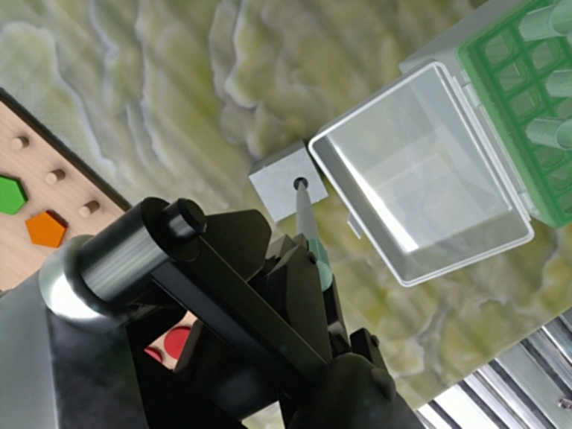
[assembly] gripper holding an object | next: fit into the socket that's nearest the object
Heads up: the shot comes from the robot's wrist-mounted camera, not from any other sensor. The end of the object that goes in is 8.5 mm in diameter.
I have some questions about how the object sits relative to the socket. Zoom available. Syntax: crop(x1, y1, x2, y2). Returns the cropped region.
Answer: crop(240, 130, 340, 230)
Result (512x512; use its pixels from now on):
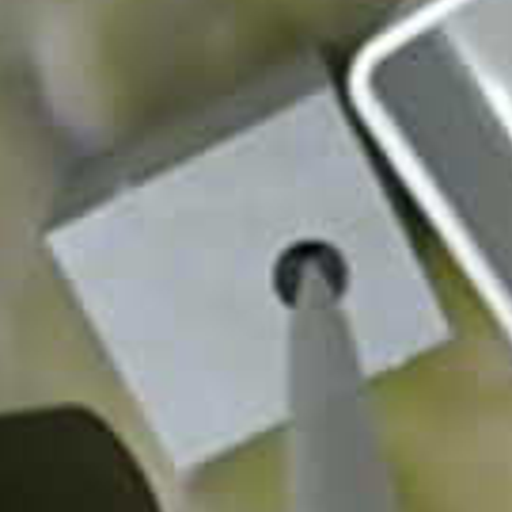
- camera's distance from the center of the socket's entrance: 29.6 cm
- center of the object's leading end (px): (312,268)
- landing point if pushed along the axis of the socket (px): (310,259)
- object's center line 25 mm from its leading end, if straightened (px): (319,310)
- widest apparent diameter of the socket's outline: 77 px
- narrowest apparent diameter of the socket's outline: 75 px
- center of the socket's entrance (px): (311,277)
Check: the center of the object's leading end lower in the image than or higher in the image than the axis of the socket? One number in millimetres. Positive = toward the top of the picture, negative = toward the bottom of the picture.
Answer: 3
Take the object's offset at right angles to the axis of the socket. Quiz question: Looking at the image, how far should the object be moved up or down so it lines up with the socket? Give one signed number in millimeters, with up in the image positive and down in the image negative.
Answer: -3 mm
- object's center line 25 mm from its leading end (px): (317,312)
